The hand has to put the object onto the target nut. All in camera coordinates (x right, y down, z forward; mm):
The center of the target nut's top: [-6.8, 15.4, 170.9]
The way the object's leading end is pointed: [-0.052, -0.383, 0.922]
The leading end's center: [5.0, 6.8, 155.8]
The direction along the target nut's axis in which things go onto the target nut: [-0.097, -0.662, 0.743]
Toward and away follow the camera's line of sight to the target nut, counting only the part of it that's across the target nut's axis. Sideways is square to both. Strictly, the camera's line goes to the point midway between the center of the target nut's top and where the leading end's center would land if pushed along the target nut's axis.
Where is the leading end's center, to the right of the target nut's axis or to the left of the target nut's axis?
right
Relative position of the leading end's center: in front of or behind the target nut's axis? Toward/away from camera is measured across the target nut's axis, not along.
in front
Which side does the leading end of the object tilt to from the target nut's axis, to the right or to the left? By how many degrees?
right, 1 degree
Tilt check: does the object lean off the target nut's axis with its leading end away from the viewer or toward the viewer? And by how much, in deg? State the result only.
away, 19 degrees
